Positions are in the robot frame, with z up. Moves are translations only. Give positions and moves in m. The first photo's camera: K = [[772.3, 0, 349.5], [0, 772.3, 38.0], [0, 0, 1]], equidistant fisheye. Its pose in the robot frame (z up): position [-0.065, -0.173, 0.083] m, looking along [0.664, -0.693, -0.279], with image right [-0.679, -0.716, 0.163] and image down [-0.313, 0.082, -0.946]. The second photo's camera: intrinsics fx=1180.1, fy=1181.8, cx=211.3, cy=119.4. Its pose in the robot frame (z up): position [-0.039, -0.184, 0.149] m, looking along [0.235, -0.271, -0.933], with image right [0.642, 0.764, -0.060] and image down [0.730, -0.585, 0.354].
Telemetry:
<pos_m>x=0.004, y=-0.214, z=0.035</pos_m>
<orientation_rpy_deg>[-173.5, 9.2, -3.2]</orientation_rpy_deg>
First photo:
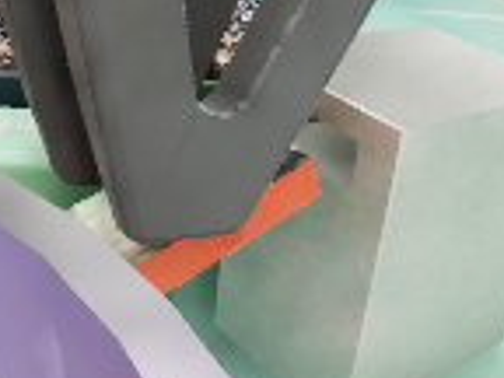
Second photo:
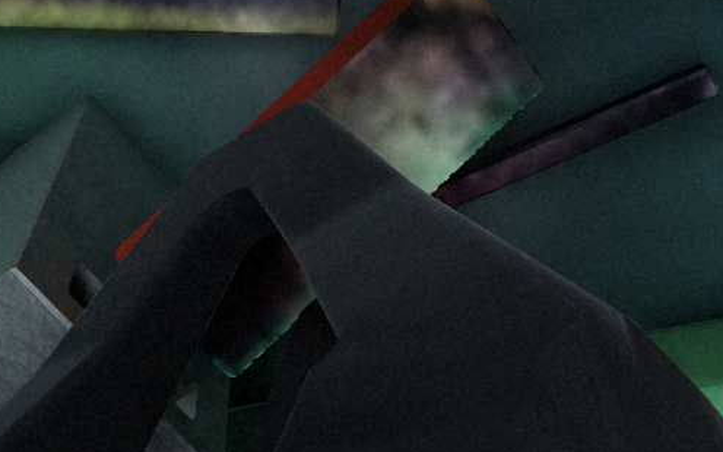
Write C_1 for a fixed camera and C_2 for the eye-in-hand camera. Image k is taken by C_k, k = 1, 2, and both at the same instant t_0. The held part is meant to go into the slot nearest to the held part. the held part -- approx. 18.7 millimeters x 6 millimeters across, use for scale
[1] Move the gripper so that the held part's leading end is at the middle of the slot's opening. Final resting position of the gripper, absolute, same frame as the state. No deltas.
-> x=0.002, y=-0.217, z=0.038

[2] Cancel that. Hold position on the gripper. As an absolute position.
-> x=0.004, y=-0.214, z=0.035
